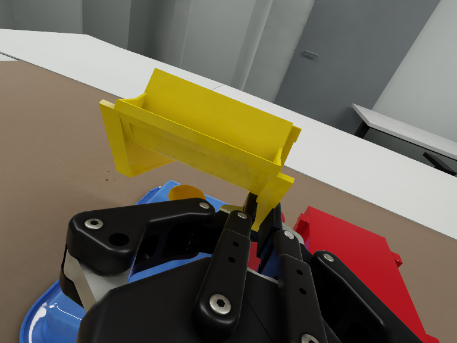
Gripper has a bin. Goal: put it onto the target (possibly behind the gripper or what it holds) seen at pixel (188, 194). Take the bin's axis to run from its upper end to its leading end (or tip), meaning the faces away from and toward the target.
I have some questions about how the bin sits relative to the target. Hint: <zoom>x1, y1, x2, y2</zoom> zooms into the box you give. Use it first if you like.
<zoom>60, 70, 300, 310</zoom>
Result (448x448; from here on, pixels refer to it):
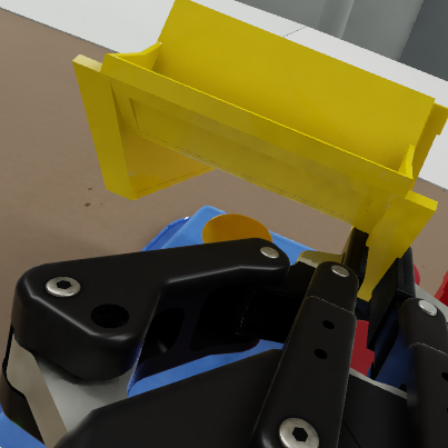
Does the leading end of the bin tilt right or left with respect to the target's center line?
Left
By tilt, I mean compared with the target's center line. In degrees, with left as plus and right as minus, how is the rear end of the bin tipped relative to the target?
-4°
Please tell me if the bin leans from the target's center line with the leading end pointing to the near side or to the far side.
Near side
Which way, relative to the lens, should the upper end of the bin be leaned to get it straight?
Toward the lens
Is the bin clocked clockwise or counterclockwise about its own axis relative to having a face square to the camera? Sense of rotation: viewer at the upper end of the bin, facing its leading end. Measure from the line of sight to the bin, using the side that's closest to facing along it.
Clockwise
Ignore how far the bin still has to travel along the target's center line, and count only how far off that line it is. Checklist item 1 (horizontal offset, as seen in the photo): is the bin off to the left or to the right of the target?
Right
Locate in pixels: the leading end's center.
[274, 206]
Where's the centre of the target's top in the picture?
[239, 232]
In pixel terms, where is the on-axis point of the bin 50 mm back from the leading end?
[308, 118]
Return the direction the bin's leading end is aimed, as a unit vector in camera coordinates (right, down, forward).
[-0.37, 0.91, 0.21]
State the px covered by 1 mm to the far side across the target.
1.1
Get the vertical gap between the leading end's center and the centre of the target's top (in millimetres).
23.5 mm
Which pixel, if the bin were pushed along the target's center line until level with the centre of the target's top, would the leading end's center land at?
[263, 239]
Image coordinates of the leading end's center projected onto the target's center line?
[248, 198]
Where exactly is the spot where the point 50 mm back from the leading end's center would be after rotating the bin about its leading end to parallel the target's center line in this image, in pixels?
[300, 123]
